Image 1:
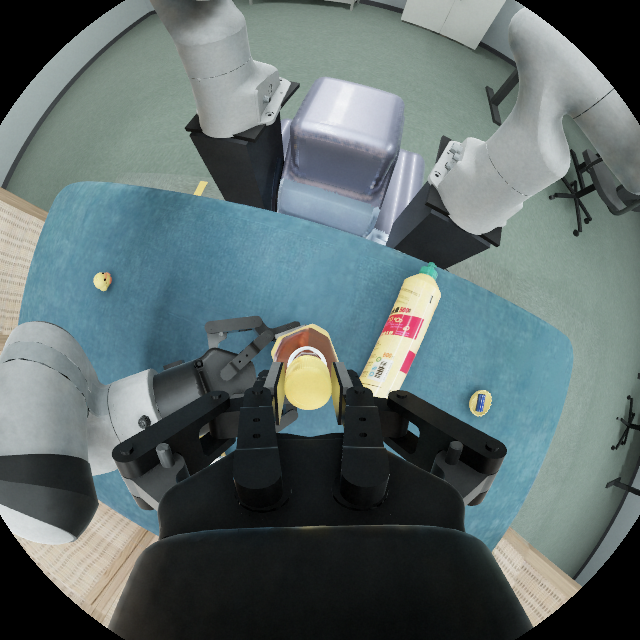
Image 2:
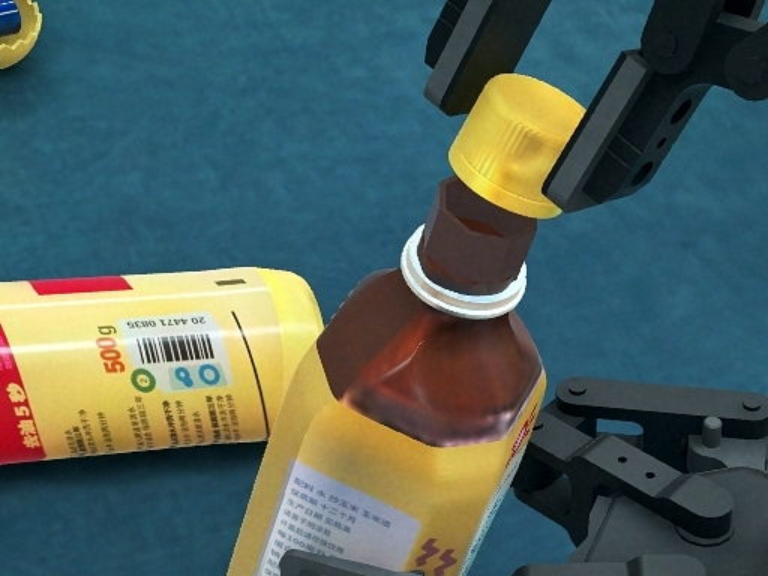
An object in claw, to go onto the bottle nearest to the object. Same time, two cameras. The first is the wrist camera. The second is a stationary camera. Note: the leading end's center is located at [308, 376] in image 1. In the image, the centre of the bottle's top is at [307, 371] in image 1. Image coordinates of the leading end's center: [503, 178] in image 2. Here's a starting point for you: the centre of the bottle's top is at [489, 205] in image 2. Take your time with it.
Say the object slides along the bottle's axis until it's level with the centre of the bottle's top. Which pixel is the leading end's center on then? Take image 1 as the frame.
[308, 374]

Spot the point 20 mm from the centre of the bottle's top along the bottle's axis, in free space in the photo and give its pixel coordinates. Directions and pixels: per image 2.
[515, 137]

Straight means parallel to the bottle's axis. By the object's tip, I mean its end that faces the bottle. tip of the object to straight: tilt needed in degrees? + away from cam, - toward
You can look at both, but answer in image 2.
+14°

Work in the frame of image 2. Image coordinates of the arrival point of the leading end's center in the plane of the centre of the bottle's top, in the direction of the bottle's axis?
[495, 200]

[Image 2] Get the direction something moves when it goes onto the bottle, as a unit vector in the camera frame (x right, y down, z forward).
[-0.24, 0.70, 0.67]

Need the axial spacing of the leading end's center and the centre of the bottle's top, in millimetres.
6.7

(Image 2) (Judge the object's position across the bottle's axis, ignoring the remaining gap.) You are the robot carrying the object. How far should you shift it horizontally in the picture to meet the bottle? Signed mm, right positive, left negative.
-0.9 mm

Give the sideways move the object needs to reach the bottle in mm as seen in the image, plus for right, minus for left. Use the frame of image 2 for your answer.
-0.9 mm

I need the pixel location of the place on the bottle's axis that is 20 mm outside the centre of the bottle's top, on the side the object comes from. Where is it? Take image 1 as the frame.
[308, 375]

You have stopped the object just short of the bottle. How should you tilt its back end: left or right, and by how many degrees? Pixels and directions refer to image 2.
Left, 7°

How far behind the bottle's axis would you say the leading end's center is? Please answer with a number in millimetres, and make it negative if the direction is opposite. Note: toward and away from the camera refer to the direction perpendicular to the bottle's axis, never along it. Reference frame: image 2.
2.3

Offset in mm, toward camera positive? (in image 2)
-2.3 mm

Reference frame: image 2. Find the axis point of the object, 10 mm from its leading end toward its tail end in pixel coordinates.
[524, 142]

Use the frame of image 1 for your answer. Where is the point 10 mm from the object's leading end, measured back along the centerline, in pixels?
[308, 382]

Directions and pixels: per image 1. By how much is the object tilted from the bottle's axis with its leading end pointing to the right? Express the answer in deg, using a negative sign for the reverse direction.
0
